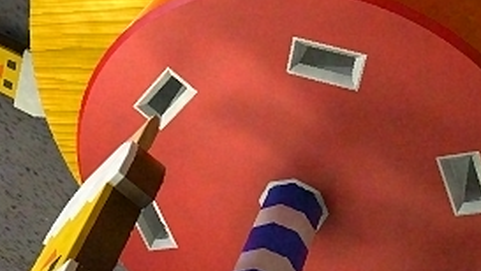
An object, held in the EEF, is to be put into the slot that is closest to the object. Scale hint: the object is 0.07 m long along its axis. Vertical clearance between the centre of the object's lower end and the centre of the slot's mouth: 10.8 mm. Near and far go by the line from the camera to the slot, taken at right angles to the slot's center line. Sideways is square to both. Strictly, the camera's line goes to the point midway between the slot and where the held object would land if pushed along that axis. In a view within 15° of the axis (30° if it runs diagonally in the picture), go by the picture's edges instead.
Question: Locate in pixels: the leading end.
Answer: (147, 125)

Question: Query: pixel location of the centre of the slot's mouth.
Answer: (164, 99)

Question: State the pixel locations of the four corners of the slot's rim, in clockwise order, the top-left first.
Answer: (169, 73), (190, 91), (160, 124), (139, 106)

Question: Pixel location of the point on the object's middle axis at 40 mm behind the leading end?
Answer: (74, 261)

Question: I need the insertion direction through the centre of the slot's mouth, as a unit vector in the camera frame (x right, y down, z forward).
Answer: [0.37, -0.52, 0.77]

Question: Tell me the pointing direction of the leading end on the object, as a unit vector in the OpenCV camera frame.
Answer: [0.30, -0.56, 0.77]

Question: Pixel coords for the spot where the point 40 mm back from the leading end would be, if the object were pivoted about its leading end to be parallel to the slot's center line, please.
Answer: (58, 251)

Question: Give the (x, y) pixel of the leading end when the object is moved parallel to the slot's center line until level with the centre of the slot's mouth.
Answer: (166, 99)

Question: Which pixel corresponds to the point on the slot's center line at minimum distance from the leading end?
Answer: (145, 125)

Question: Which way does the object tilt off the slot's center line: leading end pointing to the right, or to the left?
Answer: left
